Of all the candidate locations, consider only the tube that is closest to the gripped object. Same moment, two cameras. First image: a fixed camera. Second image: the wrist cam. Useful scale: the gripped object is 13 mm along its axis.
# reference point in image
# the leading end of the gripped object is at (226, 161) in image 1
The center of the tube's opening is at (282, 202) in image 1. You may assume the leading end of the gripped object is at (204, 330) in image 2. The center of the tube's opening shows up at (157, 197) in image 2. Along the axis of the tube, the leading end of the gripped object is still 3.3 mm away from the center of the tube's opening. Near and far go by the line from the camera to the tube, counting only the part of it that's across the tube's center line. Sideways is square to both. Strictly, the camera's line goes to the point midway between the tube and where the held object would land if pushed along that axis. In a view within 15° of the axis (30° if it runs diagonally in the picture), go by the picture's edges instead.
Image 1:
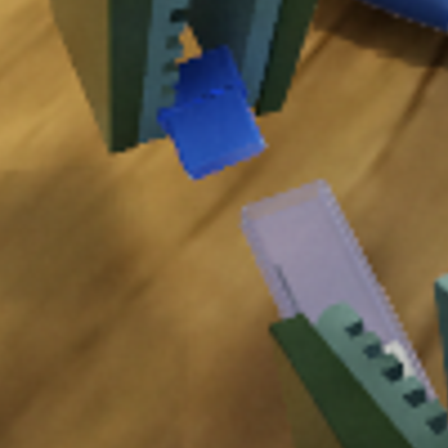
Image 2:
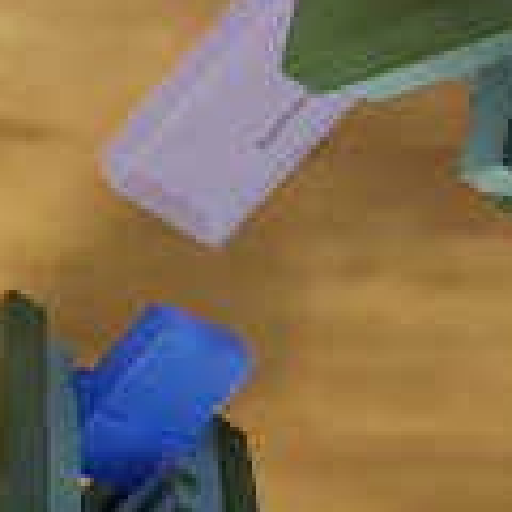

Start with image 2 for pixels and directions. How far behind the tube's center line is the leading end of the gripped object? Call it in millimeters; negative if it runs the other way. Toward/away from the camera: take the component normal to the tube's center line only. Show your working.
Image 2: leading end at (204, 330), tube at (157, 197)
Image 1: leading end at (226, 161), tube at (282, 202)
Let g be the gap along the axis, d the offset away from image 2's camera, and s the offset to the right in image 2
s ≈ 8.8 mm
In image 2 it looks 4.3 mm out along the axis: 0.91 g - 0.41 d + 0.01 s = 4.3
In image 1 it looks -3.5 mm across the axis (right is positive): -0.75 d - 0.66 s = -3.5
Solving: g = 3.2 mm, d = -3.1 mm
=> -3.1
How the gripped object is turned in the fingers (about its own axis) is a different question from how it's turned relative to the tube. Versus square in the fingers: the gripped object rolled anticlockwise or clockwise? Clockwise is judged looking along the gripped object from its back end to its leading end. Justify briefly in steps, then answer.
Across its leading end, its midline runs from (194, 313) to (213, 347)
Square in the fingers, that would run from (201, 317) to (207, 344)
So it's rolled about 21° clockwise
=> clockwise
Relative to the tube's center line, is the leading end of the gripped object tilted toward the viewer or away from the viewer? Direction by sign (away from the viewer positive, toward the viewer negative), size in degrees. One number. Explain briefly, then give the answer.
Leading end at (204, 330)
10 mm back along its center line: (116, 434)
If it were straight, that would be at (115, 424)
The difference has a component of 6.2 px toward the viewer
At about 6.84 px/mm, that's 6.2 / 6.84 = 0.9 mm
Its back end leans asin(0.9 / 10) = 5° that way, so its leading end points away from the viewer
=> +5
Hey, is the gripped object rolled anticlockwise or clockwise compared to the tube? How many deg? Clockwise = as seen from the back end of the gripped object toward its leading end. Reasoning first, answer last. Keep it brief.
Across its leading end, its midline runs from (194, 313) to (213, 347)
Matched to the tube, that would run from (198, 315) to (209, 345)
So it's rolled about 13° clockwise
=> clockwise, 13°
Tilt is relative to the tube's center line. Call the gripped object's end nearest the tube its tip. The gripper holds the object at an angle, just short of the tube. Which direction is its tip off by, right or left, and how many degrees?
Left, 3 degrees
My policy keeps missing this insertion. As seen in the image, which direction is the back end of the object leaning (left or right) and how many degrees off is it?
Right, 3 degrees
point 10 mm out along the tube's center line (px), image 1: (249, 136)
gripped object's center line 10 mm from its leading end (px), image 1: (195, 88)
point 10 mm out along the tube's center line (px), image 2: (71, 291)
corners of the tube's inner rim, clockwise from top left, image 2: (104, 152), (203, 210), (211, 243), (110, 185)
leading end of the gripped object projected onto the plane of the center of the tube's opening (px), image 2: (233, 299)
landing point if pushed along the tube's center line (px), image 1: (237, 184)
